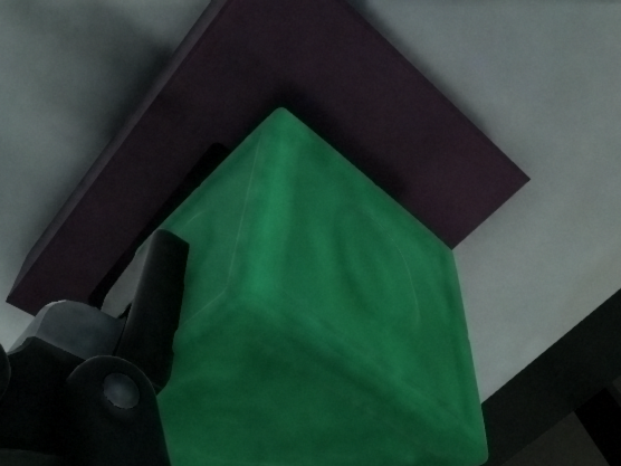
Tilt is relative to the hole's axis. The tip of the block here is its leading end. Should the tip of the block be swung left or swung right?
It should be swung left.

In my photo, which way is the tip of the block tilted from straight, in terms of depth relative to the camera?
Toward the camera

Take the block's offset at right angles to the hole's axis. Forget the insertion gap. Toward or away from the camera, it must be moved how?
Away from the camera

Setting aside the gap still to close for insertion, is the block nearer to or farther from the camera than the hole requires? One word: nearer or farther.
nearer

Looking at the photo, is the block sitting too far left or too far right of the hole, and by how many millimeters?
Too far right, 15 mm
